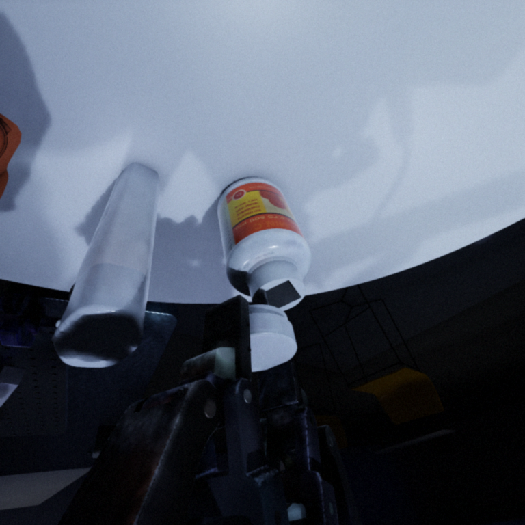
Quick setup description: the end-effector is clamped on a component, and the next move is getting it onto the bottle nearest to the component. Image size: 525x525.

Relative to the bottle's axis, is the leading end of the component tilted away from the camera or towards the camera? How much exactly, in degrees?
2° away
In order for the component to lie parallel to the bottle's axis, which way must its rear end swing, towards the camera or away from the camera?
away
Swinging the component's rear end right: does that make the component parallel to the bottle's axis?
yes
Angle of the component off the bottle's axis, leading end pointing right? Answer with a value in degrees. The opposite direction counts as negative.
4
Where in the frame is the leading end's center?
(253, 325)
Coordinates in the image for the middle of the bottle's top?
(279, 296)
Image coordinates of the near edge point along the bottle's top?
(276, 279)
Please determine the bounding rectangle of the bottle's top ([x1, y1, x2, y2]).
[252, 278, 305, 312]
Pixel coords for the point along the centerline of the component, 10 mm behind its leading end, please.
(255, 342)
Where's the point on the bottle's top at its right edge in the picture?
(306, 289)
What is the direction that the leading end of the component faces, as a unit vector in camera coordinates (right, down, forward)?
[-0.13, -0.70, 0.71]
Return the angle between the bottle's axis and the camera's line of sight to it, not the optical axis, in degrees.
56
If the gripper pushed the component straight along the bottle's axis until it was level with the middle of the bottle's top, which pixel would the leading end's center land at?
(249, 302)
